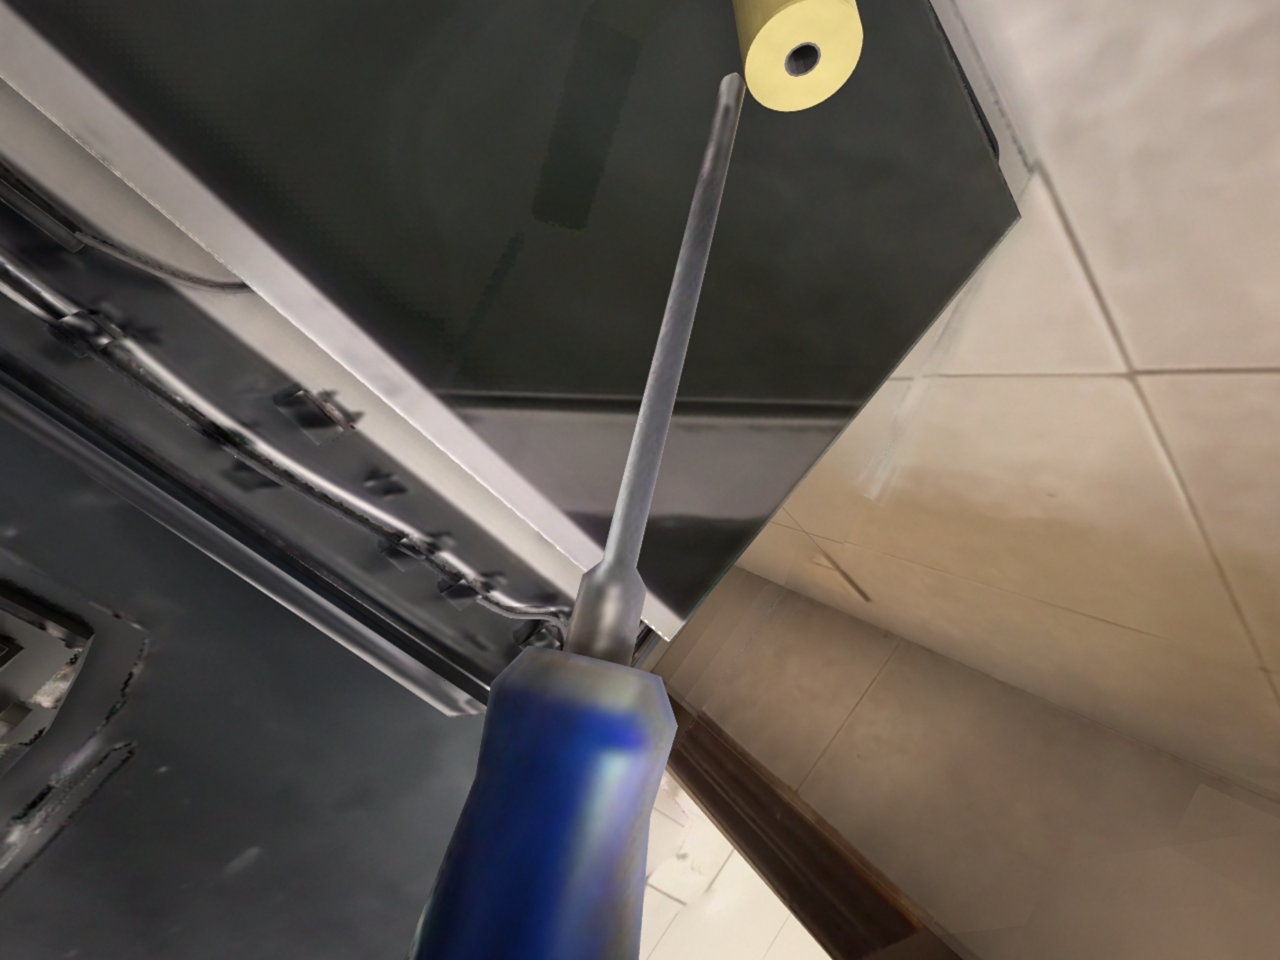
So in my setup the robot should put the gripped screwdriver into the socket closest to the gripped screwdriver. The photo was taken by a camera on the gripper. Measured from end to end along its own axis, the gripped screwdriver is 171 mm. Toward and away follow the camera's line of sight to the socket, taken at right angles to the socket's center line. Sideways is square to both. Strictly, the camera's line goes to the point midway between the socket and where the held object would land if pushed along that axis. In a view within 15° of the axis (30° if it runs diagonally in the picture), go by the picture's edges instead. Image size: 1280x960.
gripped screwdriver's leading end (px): [735, 72]
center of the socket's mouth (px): [802, 59]
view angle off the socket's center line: 39°
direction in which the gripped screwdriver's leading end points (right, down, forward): [0.20, -0.92, 0.34]
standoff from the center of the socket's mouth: 5.2 mm
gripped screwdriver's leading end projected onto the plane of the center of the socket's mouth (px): [732, 48]
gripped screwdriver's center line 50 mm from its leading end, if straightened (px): [780, 370]

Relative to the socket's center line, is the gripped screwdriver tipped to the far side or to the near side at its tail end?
near side

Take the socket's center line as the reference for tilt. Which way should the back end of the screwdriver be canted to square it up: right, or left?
It should be canted right.

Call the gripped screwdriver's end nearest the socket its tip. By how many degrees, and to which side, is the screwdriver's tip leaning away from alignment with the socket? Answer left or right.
14 degrees, right

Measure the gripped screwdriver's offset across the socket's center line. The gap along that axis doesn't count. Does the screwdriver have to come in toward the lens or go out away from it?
out

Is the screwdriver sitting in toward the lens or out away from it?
in
